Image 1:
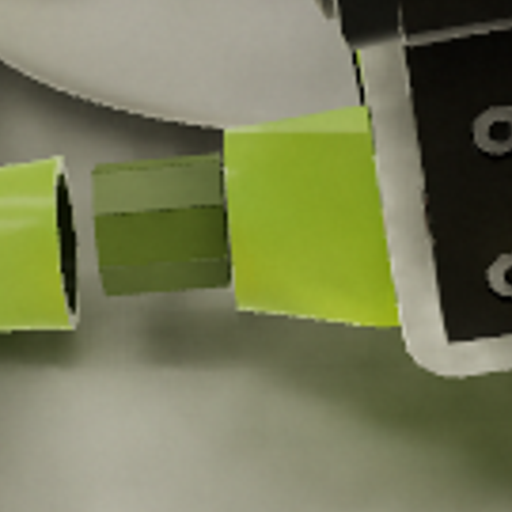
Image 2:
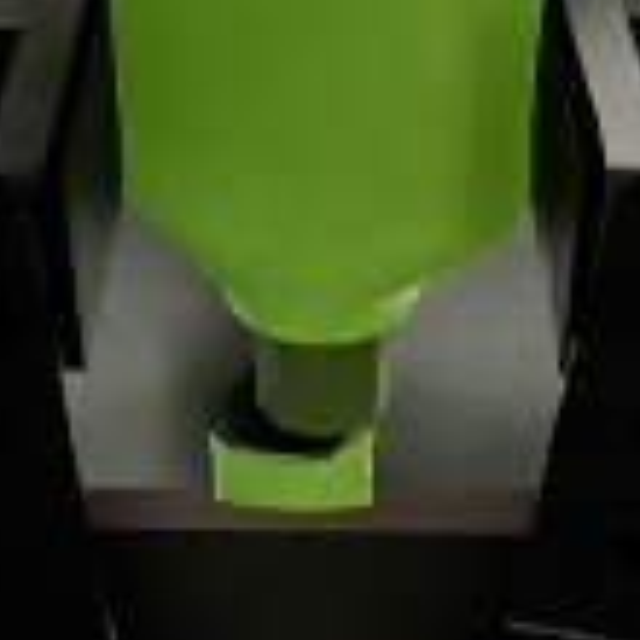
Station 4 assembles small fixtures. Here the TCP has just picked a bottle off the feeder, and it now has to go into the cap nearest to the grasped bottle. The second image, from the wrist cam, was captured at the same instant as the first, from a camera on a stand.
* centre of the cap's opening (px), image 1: (67, 243)
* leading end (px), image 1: (100, 230)
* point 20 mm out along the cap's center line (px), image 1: (247, 227)
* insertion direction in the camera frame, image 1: [-0.98, 0.09, 0.16]
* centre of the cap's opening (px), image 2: (291, 407)
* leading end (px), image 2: (322, 395)
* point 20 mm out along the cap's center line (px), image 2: (288, 262)
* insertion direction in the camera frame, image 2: [0.04, 0.82, 0.57]
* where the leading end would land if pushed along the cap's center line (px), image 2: (323, 426)
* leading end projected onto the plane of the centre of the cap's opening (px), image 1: (61, 233)
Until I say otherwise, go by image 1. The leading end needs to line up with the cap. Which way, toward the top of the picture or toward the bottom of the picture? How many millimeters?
1.1 mm down
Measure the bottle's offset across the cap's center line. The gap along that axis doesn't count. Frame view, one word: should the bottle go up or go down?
down
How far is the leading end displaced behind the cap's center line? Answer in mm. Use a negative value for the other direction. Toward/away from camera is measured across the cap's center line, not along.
-4.7
